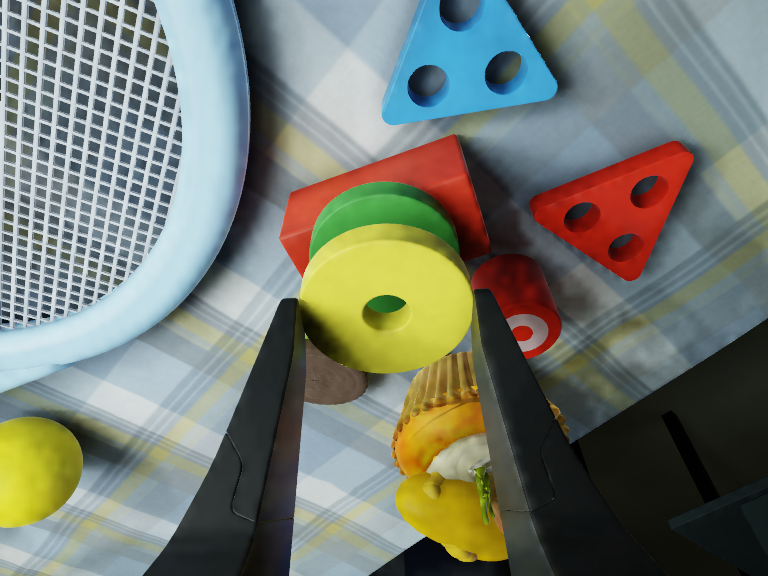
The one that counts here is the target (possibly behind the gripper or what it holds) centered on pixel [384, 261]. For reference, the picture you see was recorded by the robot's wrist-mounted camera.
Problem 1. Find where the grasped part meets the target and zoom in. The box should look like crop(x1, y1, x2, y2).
crop(230, 90, 520, 380)
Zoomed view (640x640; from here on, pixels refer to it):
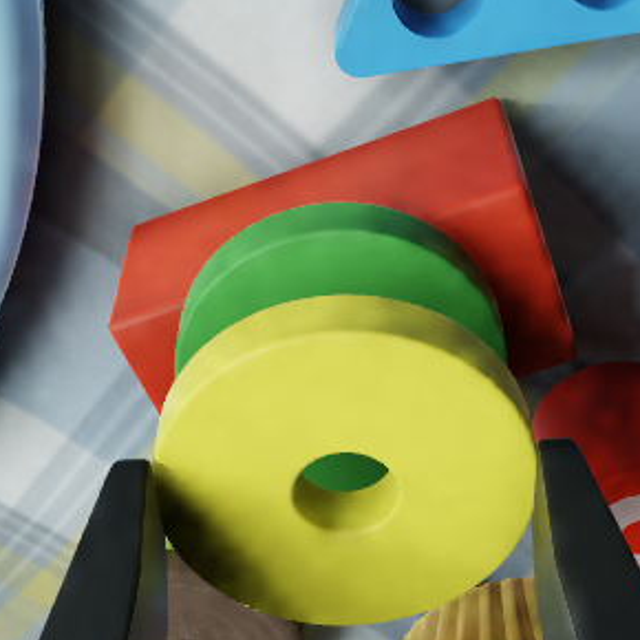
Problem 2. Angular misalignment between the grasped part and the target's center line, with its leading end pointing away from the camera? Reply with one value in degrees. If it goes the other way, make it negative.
0
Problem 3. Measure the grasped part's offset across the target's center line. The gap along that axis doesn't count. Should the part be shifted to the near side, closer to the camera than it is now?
No
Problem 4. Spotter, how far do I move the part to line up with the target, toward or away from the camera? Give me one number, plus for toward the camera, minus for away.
-3.2 mm
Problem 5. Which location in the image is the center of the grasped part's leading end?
[344, 451]
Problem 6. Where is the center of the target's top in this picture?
[340, 378]
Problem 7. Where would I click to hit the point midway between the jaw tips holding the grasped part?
[329, 463]
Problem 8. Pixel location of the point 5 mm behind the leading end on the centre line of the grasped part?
[345, 478]
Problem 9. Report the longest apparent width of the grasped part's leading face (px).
372
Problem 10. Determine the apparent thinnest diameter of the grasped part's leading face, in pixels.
290
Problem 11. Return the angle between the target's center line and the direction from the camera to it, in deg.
36
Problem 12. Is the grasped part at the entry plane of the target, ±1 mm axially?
no
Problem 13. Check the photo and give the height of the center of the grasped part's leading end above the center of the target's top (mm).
19.0
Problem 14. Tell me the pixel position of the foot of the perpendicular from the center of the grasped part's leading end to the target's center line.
[342, 471]
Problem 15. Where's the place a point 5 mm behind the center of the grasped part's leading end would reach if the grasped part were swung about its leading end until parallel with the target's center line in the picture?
[345, 479]
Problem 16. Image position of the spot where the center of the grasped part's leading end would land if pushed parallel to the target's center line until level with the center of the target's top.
[342, 358]
